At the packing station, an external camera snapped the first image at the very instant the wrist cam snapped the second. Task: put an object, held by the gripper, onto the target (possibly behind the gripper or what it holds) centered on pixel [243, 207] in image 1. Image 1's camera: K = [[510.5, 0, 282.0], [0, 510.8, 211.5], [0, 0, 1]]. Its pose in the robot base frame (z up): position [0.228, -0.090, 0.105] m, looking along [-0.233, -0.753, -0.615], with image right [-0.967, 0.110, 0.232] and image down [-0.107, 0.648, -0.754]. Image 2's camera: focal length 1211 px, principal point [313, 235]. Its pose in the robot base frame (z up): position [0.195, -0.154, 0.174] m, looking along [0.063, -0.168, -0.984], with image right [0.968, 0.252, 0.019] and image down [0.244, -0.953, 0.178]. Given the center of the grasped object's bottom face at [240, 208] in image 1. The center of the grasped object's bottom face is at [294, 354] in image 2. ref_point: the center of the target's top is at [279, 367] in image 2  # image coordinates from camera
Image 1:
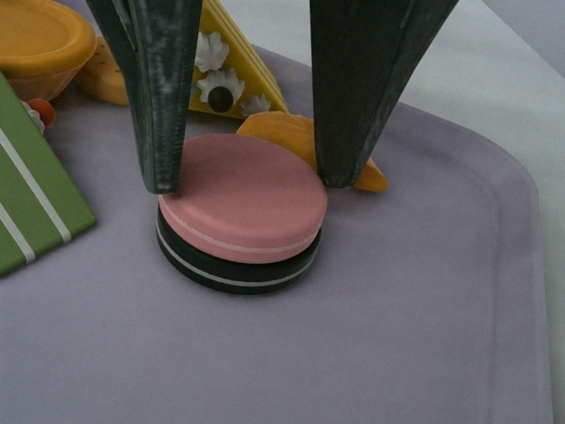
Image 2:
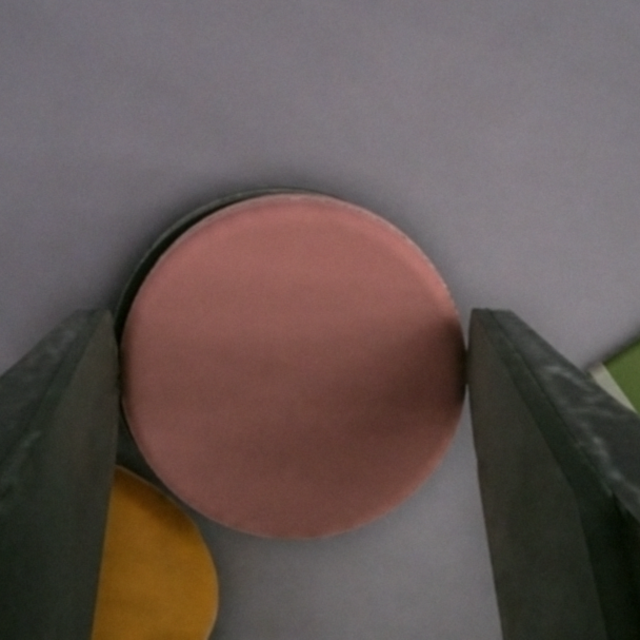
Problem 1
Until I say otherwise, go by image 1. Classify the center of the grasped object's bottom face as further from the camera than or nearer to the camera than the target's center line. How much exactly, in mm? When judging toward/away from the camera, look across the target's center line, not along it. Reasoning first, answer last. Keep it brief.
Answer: Image 1: leading end at [240, 208], target at [243, 207]
Image 2: leading end at [294, 354], target at [279, 367]
Let g be the gap along the axis, d the offset away from image 1's camera, and s the offset to the right in image 1
s ≈ -0.8 mm
In image 1 it looks -0.4 mm out along the axis: 0.78 g + 0.62 d = -0.4
In image 2 it looks -1.8 mm out along the axis: 0.28 g + 0.88 d - 0.39 s = -1.8
Solving: g = 1.9 mm, d = -3.0 mm
=> Nearer, 3.0 mm
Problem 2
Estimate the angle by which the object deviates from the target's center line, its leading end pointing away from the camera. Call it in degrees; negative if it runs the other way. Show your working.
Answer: Leading end at [240, 208]
10 mm back along its center line: [247, 179]
If it were straight, that would be at [247, 179]
The difference has a component of 0.4 px further from the camera
At about 2.2 px/mm, that's 0.4 / 2.2 = 0.2 mm
Its back end leans asin(0.2 / 10) = 1° that way, so its leading end points nearer to the camera
=> -1
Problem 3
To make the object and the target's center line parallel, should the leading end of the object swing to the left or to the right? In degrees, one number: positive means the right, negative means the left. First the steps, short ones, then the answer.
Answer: Leading end at [240, 208]
10 mm back along its center line: [247, 179]
If it were straight, that would be at [247, 179]
The difference has a component of 0.6 px to the right
At about 3.8 px/mm, that's 0.6 / 3.8 = 0.2 mm
Its back end leans asin(0.2 / 10) = 1° that way, so its leading end points to the left
=> +1
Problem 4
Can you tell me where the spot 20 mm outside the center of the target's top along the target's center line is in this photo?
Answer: [257, 149]
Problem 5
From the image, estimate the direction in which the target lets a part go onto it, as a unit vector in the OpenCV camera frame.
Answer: [-0.23, 0.75, 0.61]
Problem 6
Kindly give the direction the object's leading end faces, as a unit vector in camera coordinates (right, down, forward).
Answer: [-0.25, 0.76, 0.60]
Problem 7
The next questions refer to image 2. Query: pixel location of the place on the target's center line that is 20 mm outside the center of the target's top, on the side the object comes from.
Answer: [277, 414]
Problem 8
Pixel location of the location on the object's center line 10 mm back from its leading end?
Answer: [293, 376]
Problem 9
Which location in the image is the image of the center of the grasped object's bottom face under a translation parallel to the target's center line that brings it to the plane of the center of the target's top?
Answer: [294, 350]
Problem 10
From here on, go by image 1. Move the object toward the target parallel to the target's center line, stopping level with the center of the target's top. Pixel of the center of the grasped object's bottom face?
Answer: [239, 213]
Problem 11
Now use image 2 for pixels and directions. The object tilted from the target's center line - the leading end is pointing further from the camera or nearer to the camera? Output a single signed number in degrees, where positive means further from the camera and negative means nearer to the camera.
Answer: 0
